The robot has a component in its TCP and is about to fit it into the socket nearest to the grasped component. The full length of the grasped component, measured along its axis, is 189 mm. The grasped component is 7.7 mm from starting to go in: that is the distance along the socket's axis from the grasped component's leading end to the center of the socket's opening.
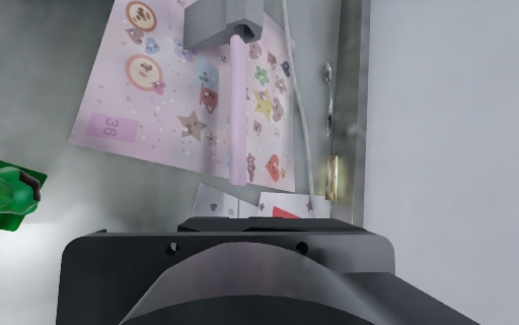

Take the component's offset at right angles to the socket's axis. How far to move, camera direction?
2.6 mm away from the camera.
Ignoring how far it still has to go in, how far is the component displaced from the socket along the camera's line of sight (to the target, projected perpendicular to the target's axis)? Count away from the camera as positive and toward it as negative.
-2.6 mm
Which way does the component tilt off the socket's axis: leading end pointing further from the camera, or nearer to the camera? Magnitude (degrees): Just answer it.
Further, 2 deg
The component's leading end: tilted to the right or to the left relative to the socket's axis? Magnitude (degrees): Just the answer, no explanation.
0 deg
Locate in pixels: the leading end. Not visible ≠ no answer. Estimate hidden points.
(238, 39)
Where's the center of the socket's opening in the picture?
(244, 32)
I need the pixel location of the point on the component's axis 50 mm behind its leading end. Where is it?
(237, 104)
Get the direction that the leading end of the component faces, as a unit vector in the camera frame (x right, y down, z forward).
[0.00, -0.99, 0.14]
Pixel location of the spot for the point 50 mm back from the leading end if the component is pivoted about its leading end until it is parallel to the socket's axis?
(237, 105)
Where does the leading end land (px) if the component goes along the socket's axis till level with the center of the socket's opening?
(238, 29)
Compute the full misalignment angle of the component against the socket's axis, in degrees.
2 deg
